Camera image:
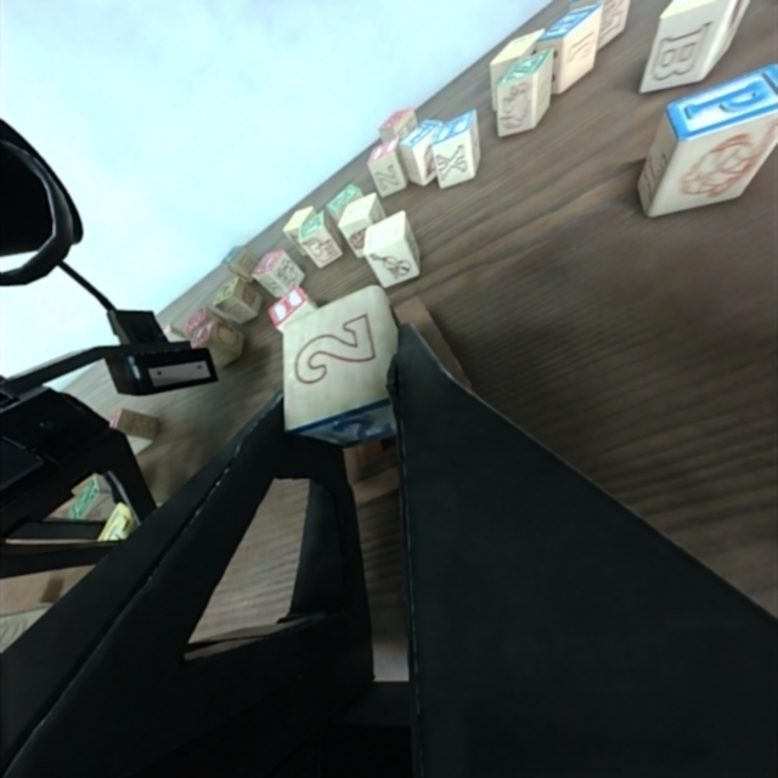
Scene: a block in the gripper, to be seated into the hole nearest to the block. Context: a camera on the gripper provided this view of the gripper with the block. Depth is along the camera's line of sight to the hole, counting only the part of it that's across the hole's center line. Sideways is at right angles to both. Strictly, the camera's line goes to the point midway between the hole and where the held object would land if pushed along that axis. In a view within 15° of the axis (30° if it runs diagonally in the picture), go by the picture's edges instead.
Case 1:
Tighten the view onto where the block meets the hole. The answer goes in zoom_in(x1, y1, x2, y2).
zoom_in(240, 260, 500, 520)
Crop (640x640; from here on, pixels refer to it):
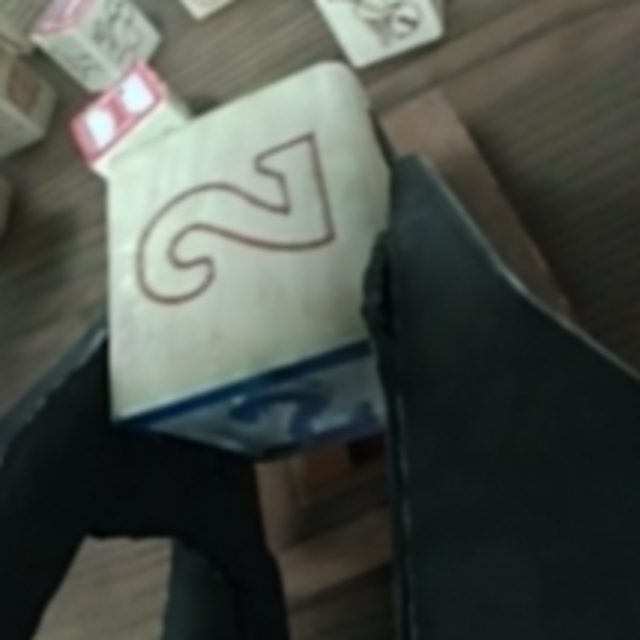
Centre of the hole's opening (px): x=372, y=355
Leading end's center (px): x=344, y=331
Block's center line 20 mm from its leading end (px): x=277, y=272
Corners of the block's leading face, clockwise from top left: x=241, y=272, x=417, y=207, x=474, y=406, x=265, y=466
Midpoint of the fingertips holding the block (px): x=301, y=247
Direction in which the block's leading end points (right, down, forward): [0.33, 0.34, 0.88]
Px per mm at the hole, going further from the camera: 5.1
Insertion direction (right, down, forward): [0.43, 0.42, 0.80]
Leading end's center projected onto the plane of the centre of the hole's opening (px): x=388, y=370
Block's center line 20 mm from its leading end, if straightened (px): x=262, y=259

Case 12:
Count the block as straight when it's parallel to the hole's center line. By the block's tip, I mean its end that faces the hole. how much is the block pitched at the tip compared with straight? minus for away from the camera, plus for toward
-9°

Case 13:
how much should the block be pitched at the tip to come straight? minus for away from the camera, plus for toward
+9°

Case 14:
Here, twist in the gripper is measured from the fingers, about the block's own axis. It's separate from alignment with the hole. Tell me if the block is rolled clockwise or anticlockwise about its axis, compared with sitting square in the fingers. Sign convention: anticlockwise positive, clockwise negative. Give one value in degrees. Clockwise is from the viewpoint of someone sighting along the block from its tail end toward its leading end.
0

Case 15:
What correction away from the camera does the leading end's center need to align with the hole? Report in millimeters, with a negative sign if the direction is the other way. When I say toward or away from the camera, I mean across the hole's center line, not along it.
4.1

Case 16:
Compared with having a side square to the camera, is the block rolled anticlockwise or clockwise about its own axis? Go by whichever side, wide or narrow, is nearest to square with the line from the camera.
Clockwise

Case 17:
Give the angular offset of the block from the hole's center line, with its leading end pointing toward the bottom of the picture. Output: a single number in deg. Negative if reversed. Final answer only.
0

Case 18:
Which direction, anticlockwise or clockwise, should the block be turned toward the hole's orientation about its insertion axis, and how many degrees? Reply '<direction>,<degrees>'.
anticlockwise,8
